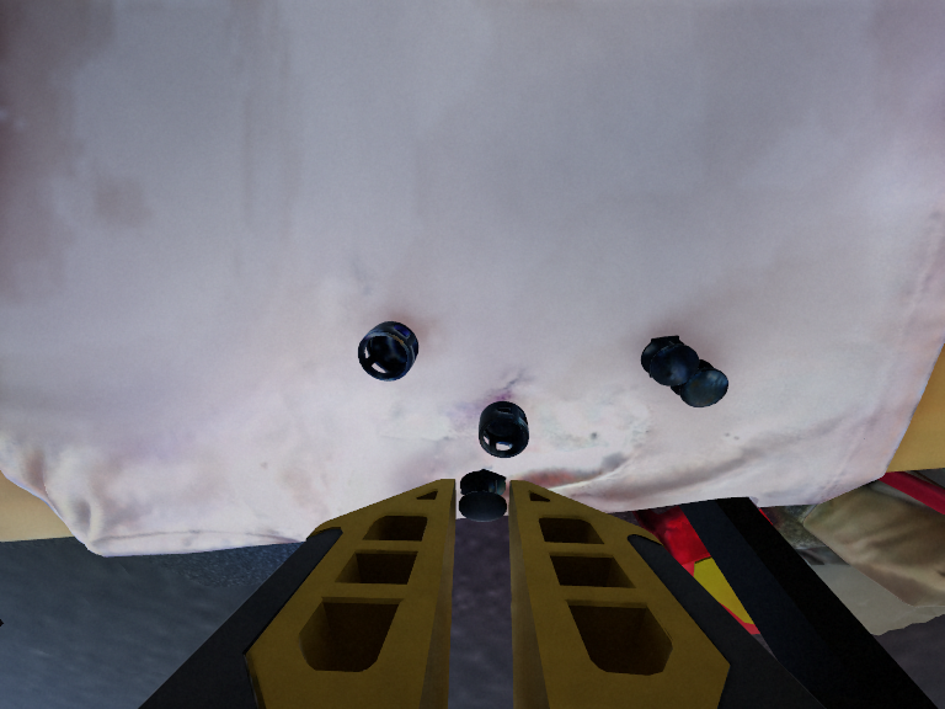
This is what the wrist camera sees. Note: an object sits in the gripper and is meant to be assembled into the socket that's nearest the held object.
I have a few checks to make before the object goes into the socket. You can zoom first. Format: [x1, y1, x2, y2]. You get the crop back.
[420, 420, 560, 560]
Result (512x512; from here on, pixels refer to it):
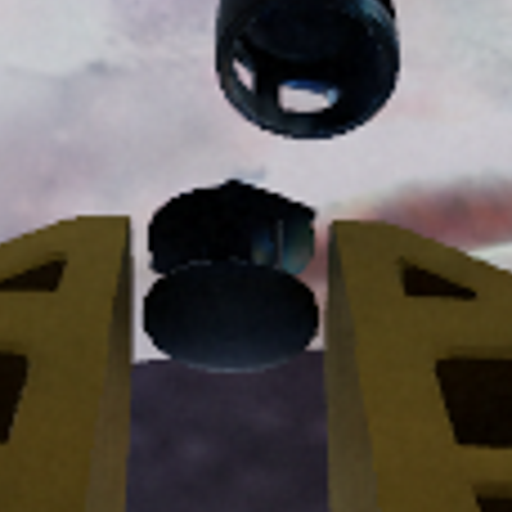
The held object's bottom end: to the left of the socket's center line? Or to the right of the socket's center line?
Left
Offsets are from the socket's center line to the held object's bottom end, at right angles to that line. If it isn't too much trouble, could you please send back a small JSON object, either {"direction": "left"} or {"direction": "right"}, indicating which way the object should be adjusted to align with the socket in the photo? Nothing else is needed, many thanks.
{"direction": "right"}
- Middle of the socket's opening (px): [307, 70]
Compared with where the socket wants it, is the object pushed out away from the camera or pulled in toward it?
Pushed out
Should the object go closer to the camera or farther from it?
Closer
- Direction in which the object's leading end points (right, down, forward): [0.03, -0.58, 0.81]
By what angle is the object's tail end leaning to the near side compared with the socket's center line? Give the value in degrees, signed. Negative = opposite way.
-12
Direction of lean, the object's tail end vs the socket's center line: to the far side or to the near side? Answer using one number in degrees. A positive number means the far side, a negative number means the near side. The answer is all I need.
12
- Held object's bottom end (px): [230, 233]
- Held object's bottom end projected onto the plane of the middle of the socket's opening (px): [236, 113]
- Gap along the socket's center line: 14.0 mm
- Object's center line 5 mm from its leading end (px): [230, 294]
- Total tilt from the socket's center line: 12°
